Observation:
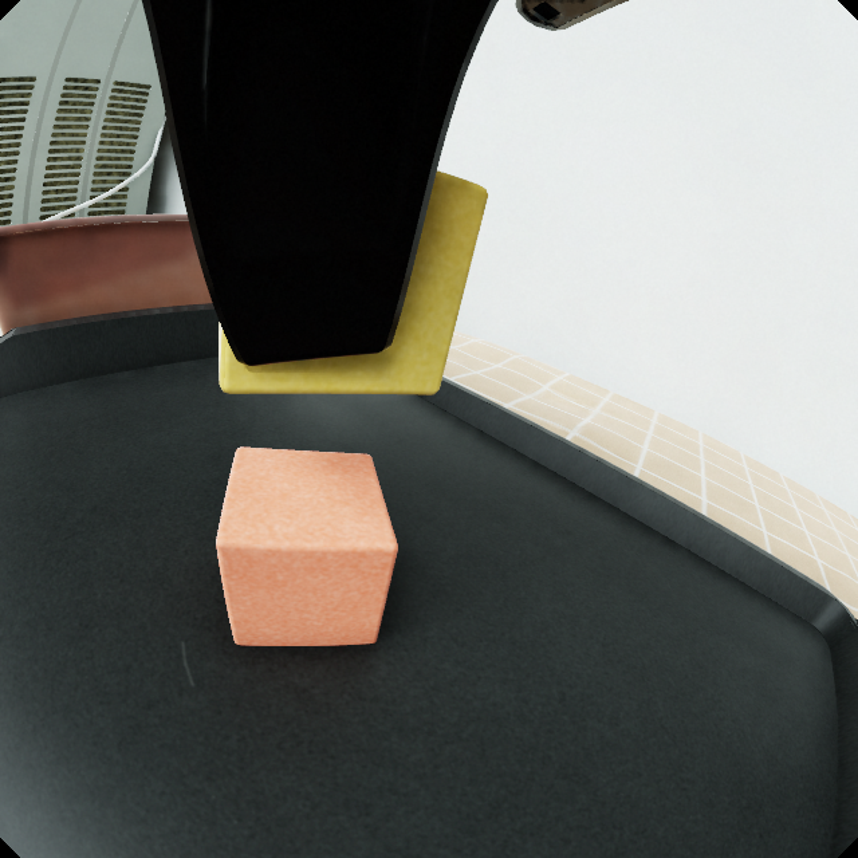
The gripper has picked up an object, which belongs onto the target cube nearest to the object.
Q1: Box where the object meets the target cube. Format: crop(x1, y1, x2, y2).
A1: crop(140, 280, 480, 620)
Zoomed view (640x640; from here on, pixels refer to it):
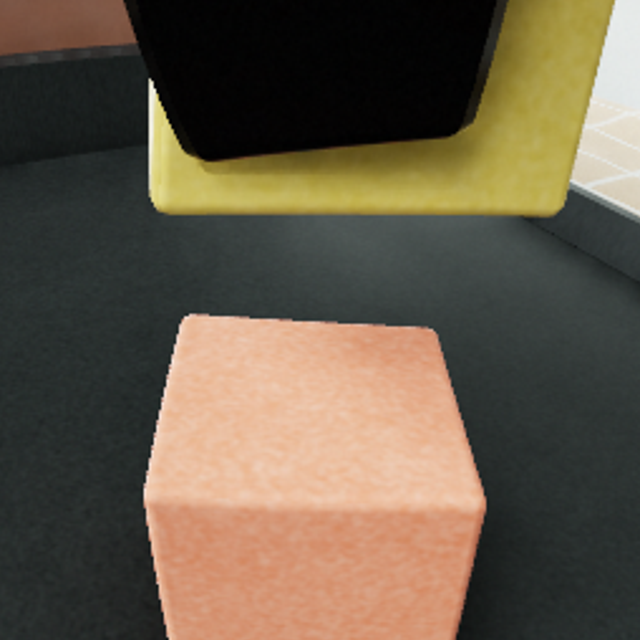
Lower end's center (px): (327, 146)
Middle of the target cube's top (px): (312, 395)
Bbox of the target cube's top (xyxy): [140, 308, 490, 502]
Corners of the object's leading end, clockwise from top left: (149, 93), (432, 106), (565, 222), (150, 221)
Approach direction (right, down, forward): [-0.21, 0.88, 0.43]
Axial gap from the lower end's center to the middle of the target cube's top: 29.1 mm
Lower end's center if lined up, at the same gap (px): (333, 148)
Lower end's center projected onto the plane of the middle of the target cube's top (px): (307, 393)
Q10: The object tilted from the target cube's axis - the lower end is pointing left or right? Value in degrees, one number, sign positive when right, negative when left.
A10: -1
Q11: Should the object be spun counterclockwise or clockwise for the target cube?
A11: Clockwise
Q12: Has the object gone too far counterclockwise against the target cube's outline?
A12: Yes
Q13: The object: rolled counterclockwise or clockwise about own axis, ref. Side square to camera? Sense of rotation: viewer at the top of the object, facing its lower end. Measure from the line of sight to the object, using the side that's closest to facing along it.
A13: Counterclockwise
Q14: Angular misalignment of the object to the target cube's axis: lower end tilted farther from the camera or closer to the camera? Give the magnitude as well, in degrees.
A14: 0 degrees
